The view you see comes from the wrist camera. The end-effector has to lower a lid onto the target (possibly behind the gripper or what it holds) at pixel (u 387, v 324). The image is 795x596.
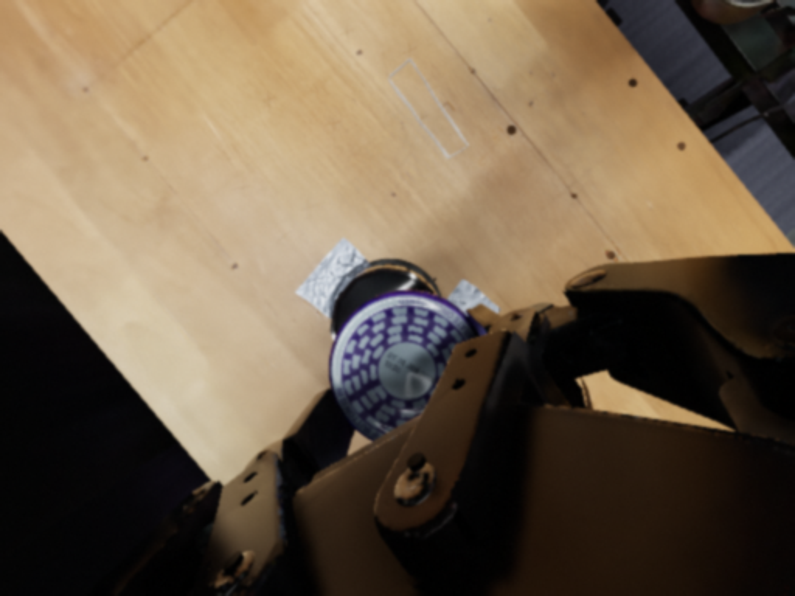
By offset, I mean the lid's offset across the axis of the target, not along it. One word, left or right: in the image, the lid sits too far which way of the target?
right

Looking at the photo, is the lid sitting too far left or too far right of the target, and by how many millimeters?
Too far right, 9 mm

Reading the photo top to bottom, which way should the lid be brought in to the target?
Toward the top

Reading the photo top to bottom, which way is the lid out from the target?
Toward the bottom

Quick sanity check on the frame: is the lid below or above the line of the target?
Below
